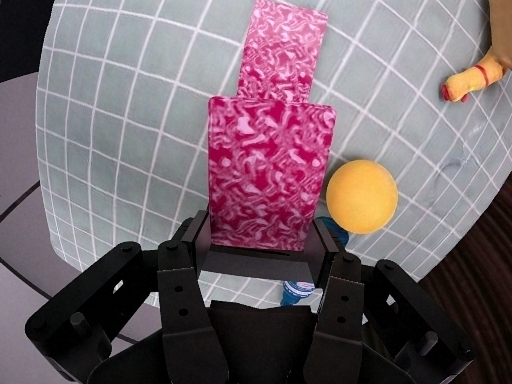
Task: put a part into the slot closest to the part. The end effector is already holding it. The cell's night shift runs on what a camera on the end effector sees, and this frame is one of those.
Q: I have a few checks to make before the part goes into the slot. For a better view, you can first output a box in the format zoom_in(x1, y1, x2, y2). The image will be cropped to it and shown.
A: zoom_in(120, 80, 400, 360)
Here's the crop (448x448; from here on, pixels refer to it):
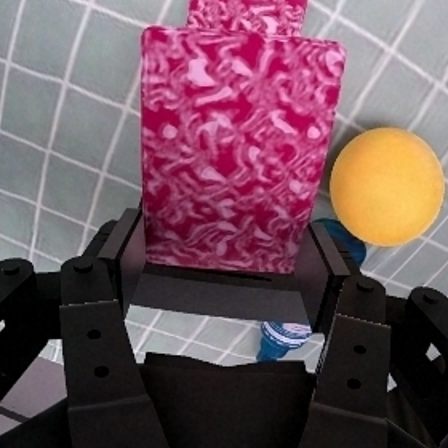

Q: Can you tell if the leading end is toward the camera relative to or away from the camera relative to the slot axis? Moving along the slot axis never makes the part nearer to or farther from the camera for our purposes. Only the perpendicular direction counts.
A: toward

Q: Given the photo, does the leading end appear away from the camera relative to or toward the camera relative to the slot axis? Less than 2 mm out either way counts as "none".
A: toward
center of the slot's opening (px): (209, 271)
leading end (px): (220, 269)
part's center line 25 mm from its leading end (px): (226, 218)
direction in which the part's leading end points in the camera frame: [-0.08, 0.85, 0.53]
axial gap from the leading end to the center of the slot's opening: 23.0 mm
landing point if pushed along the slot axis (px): (211, 305)
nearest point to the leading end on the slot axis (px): (217, 235)
